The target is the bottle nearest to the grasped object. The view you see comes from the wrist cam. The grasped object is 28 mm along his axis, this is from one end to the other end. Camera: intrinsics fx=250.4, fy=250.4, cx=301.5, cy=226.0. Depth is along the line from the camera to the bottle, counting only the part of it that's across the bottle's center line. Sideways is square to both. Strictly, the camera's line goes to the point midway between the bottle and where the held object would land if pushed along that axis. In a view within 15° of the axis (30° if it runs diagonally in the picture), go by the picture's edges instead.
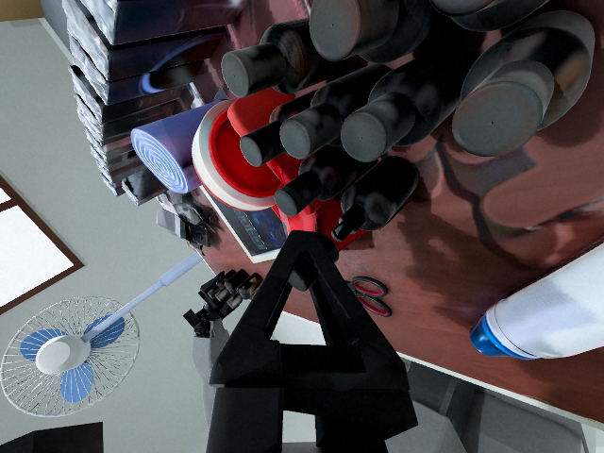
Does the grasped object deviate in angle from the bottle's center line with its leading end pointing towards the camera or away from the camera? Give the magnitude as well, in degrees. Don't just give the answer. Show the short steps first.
If it were straight, the grasped object would be seen about 57° from end-on
It's seen about 57° from end-on
Its rear end leans 57 - 57 = 0°
So: 0 deg

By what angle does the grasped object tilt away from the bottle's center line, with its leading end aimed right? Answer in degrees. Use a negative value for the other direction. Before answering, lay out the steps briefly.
Leading end at (325, 247)
20 mm back along its center line: (302, 267)
If it were straight, that would be at (304, 268)
The difference has a component of 2.1 px left
At about 1.82 px/mm, that's 2.1 / 1.82 = 1.2 mm
Its rear end leans asin(1.2 / 20) = 3° that way, so its leading end points right
So: 3

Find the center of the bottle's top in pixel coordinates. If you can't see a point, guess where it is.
(337, 236)

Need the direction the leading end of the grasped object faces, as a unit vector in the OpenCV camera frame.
[0.68, -0.52, 0.52]

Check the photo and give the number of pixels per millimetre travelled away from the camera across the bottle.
1.0

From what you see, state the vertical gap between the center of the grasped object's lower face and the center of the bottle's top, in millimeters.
11.6 mm

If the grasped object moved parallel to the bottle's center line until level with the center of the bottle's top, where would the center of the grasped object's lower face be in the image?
(336, 235)

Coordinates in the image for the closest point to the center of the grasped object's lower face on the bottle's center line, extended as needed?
(326, 247)
